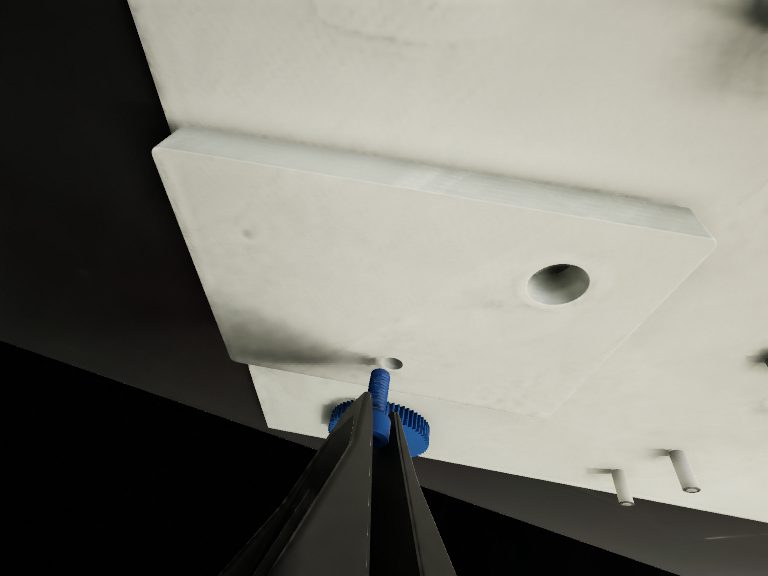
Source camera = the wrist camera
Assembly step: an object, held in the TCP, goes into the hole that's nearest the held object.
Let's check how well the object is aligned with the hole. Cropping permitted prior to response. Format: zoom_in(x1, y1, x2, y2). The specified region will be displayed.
zoom_in(310, 340, 430, 460)
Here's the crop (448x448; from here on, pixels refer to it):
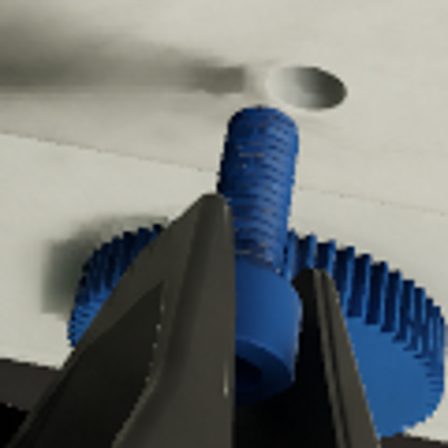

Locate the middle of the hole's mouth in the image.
(306,89)

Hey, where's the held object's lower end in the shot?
(263,130)

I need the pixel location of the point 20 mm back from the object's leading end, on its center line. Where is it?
(238,292)

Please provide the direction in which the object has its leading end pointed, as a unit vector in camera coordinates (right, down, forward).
[0.12, -0.61, 0.78]

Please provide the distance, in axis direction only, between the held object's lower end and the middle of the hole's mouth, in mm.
6.2 mm

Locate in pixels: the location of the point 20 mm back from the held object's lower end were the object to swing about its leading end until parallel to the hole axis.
(233,305)

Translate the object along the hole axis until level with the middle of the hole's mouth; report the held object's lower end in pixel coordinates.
(272,82)

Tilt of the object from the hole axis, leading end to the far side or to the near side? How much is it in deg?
far side, 8°

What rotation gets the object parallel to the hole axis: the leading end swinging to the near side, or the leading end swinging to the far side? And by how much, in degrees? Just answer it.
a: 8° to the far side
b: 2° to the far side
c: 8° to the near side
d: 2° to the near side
c

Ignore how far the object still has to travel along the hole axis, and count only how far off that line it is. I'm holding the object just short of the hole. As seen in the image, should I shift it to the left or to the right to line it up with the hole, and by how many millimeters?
To the right, 4.0 mm

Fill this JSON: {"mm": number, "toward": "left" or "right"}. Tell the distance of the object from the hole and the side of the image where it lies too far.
{"mm": 4.0, "toward": "left"}
